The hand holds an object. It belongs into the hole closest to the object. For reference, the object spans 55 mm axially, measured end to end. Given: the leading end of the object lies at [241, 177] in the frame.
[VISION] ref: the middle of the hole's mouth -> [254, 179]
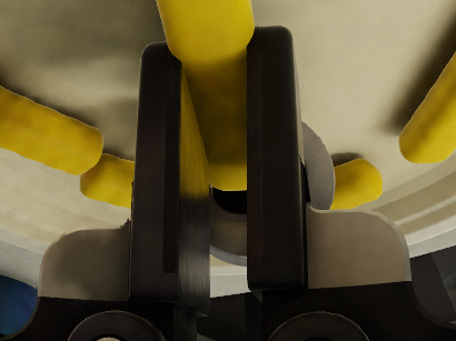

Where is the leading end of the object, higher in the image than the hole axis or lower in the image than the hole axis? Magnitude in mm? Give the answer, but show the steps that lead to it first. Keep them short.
Leading end at [241, 177], hole at [254, 179]
Gap along the axis ≈ 5.1 mm
Pushed straight in, it lands at [241, 183]
Its miss has a component of 3.7 px toward the bottom of the picture
Scale that way ≈ 5.16 px/mm
Offset = 3.7 / 5.16 = 0.7 mm
Final answer: Lower, 0.7 mm
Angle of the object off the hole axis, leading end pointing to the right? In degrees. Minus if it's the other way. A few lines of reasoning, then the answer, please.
Leading end at [241, 177]
30 mm back along its center line: [214, 50]
If it were straight, that would be at [243, 124]
The difference has a component of 27.9 px to the left
At about 7.26 px/mm, that's 27.9 / 7.26 = 3.8 mm
Its rear end leans asin(3.8 / 30) = 7° that way, so its leading end points to the right
Final answer: +7
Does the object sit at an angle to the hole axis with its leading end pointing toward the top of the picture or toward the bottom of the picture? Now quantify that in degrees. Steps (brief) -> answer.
Leading end at [241, 177]
30 mm back along its center line: [214, 50]
If it were straight, that would be at [243, 124]
The difference has a component of 82.2 px toward the top of the picture
At about 6.61 px/mm, that's 82.2 / 6.61 = 12.4 mm
Its rear end leans asin(12.4 / 30) = 24° that way, so its leading end points toward the bottom of the picture
Final answer: Down, 24°
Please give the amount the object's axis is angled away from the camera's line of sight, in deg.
39°
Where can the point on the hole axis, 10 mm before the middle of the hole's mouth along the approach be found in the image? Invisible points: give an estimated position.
[256, 166]
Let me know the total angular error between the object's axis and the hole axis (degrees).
26°
